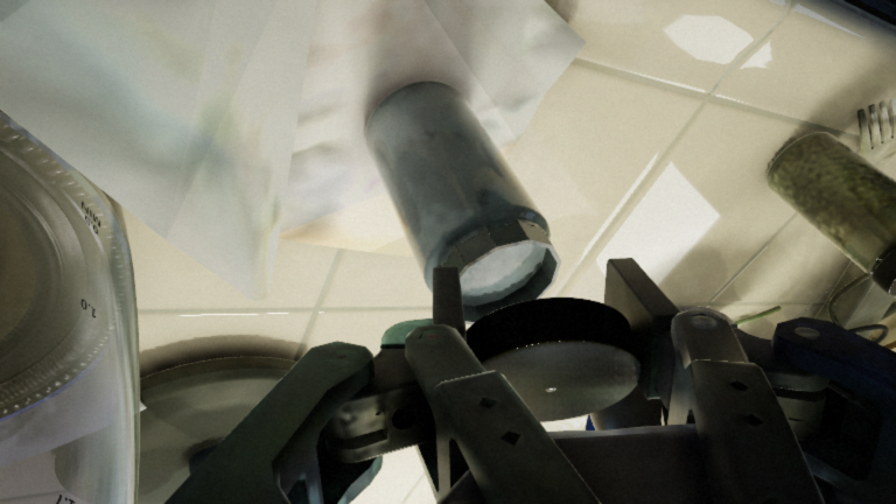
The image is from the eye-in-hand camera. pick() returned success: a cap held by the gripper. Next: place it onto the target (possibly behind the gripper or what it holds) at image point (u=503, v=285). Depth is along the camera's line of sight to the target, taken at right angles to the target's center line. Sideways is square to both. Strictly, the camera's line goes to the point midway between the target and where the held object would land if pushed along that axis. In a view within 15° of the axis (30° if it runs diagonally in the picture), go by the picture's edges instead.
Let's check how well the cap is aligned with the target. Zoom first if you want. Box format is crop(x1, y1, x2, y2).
crop(330, 60, 710, 440)
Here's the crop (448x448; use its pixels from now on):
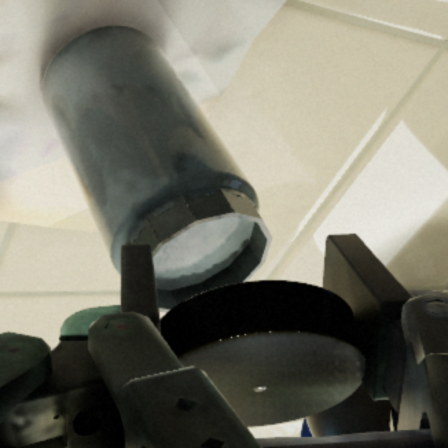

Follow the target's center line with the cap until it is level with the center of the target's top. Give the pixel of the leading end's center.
x=199, y=241

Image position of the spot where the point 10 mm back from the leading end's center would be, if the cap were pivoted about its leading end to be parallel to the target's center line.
x=272, y=373

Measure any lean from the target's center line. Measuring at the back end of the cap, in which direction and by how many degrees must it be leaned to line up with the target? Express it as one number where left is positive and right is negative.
-18°

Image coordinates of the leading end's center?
x=251, y=335

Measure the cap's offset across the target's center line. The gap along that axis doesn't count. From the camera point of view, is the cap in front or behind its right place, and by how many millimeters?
In front, 10.7 mm

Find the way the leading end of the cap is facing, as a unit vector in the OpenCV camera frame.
[-0.04, -0.79, 0.62]

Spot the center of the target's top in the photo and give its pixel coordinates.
x=204, y=266

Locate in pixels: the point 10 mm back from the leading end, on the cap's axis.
x=258, y=377

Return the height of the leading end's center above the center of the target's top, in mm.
28.4 mm
